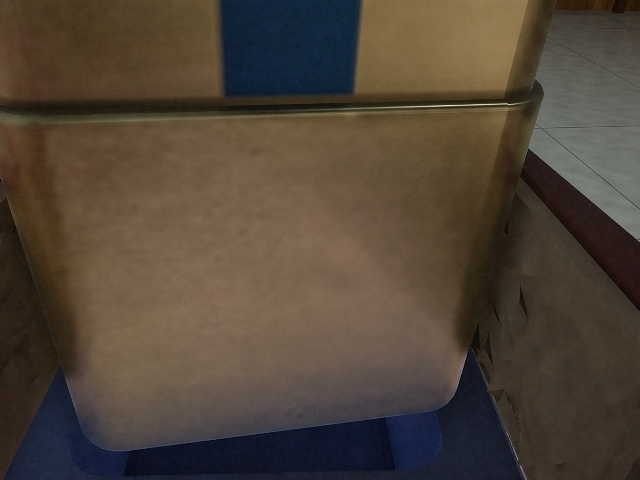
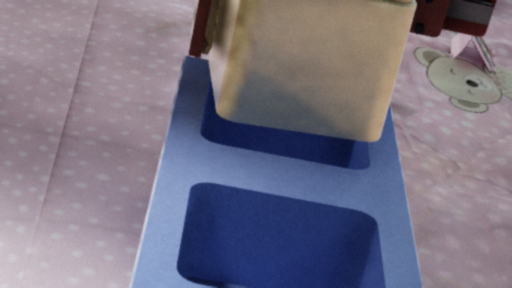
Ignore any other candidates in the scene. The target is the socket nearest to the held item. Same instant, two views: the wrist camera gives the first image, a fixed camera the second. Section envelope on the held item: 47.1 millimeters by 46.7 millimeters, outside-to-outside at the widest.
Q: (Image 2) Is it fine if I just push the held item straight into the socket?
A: Not yet. Twist the held item 7° clockwise, as seen from its tail end. Then slide it straight in.
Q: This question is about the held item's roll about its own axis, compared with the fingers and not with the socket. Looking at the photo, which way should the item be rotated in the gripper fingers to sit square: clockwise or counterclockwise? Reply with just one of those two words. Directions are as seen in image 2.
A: clockwise
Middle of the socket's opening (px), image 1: [263, 334]
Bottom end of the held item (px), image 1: [263, 300]
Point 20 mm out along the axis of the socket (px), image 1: [263, 229]
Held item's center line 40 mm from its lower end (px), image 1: [260, 28]
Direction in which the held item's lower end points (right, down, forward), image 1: [-0.05, 0.81, 0.59]
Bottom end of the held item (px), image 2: [290, 98]
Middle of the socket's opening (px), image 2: [286, 120]
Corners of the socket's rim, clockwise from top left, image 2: [210, 73], [362, 103], [371, 173], [198, 140]
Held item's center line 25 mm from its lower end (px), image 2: [309, 19]
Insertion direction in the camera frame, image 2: [-0.19, 0.88, 0.43]
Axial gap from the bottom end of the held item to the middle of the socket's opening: 7 mm
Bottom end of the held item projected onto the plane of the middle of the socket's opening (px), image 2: [286, 120]
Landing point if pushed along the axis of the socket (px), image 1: [263, 334]
